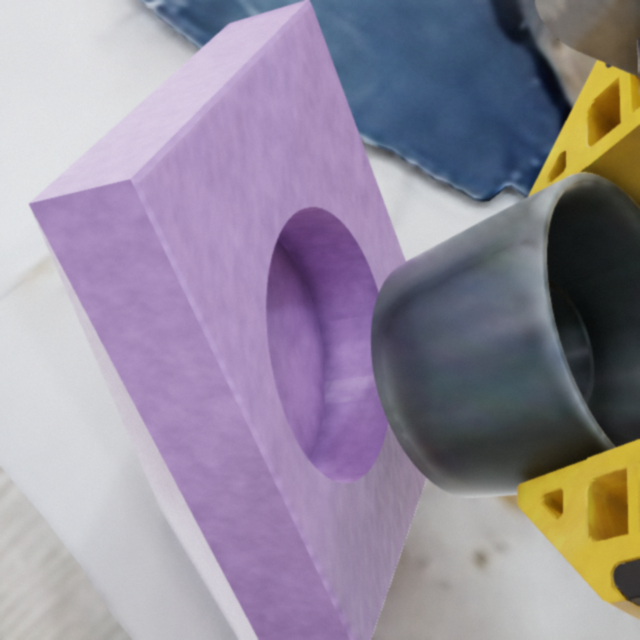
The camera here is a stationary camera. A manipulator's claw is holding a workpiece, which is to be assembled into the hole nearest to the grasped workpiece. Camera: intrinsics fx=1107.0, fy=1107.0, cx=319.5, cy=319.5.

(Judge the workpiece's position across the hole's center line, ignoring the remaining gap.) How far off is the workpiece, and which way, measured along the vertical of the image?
10.1 mm toward the bottom
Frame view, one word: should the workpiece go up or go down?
up
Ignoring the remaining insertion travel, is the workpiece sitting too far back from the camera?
Yes.
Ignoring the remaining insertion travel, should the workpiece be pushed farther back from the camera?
No.
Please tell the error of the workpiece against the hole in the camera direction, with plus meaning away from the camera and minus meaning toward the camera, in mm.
+11.4 mm
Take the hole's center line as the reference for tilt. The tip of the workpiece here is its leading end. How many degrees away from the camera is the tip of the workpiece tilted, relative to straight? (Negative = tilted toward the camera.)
15°
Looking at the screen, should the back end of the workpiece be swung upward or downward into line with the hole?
downward
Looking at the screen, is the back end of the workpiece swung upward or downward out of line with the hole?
upward
